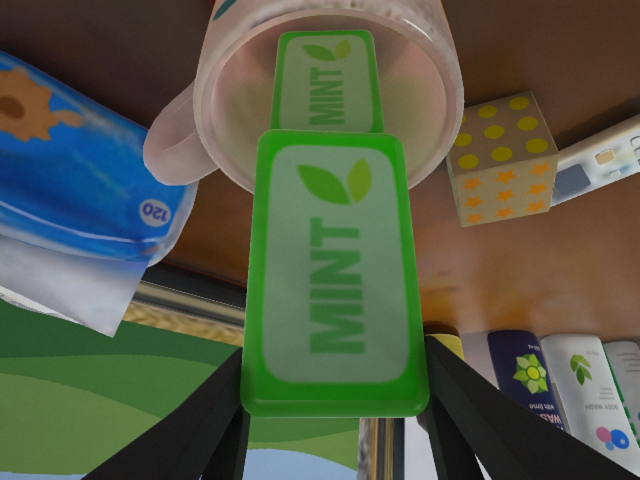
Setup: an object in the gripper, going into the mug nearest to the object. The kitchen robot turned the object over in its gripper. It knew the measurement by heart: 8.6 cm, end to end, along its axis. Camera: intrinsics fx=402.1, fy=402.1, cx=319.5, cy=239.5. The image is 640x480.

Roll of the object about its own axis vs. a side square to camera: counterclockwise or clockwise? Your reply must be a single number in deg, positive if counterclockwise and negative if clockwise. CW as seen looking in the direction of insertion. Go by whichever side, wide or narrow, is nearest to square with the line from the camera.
-6
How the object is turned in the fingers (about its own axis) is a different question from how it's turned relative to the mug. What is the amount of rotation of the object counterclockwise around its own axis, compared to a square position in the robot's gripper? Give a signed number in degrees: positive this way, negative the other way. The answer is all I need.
-6
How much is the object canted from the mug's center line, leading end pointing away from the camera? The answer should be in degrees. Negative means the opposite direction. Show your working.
If it were straight, the object would be seen about 44° from end-on
It's seen about 54° from end-on
Its tail end leans 54 - 44 = 10° away from the camera, so its leading end points toward the camera
Final answer: -10
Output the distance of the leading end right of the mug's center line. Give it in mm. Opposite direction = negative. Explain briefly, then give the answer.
Leading end at (329,148), mug at (327,135)
Gap along the axis ≈ 6.3 mm
Pushed straight in, it lands at (328,135)
Its miss has a component of 1.1 px right
Scale that way ≈ 2.8 px/mm
Offset = 1.1 / 2.8 = 0.4 mm
Final answer: 0.4
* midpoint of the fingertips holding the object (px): (334,358)
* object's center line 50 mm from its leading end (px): (331,286)
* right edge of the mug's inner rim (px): (447,133)
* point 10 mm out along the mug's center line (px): (328,155)
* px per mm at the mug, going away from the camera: 2.1
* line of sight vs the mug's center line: 42 degrees
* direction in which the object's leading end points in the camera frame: [0.00, -0.92, 0.40]
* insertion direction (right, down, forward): [0.00, -0.84, 0.55]
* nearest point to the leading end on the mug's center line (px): (328,147)
